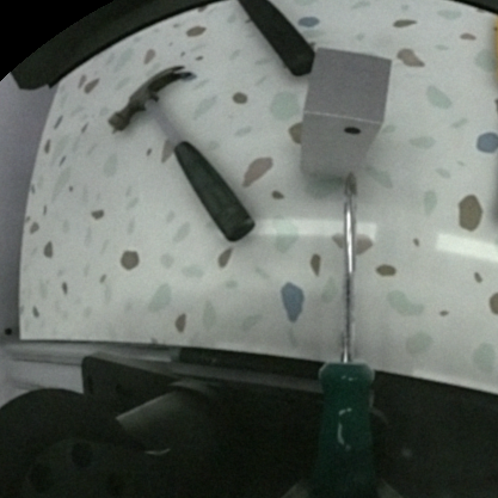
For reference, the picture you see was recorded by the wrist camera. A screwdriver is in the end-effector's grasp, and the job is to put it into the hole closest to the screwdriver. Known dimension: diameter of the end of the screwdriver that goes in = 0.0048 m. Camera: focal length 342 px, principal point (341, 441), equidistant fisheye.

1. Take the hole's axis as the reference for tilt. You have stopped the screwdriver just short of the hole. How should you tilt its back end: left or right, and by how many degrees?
Left, 6°

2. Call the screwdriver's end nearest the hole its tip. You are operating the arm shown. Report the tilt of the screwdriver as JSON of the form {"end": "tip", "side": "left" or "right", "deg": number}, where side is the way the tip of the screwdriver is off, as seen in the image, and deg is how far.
{"end": "tip", "side": "left", "deg": 6}

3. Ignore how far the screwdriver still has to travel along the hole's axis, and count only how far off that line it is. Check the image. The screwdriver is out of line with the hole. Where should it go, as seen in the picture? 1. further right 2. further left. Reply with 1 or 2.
2

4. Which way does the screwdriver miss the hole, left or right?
right

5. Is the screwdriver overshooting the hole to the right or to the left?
right

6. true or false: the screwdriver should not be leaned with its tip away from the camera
true

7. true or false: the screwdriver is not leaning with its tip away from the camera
false

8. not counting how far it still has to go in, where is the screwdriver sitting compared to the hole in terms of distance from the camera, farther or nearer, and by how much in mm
farther, 3.9 mm

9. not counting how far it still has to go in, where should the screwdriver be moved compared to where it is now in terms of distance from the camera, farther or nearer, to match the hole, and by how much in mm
nearer, 3.9 mm
